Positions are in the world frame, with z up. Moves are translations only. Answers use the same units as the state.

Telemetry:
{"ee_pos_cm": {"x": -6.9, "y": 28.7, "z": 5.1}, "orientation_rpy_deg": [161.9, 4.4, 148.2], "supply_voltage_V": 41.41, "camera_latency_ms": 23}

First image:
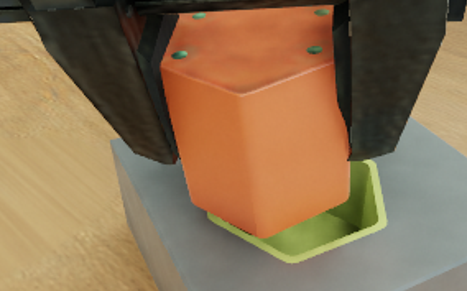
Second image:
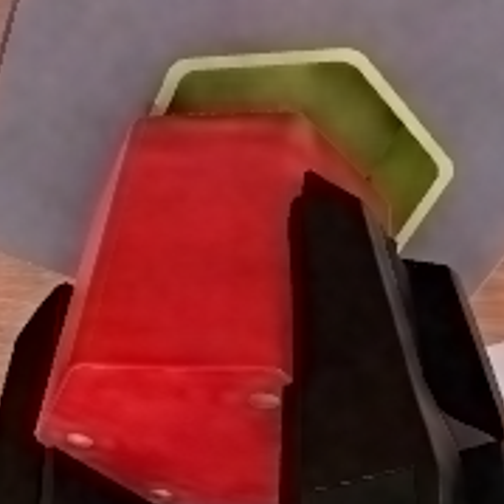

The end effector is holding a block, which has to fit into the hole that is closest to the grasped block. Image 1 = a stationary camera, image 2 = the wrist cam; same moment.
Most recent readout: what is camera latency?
23 ms

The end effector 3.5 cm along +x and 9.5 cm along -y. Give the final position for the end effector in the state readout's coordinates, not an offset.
{"x": -3.4, "y": 19.2, "z": 5.1}

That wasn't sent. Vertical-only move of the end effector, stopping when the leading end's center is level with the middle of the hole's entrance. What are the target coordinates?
{"x": -6.9, "y": 28.7, "z": 4.7}
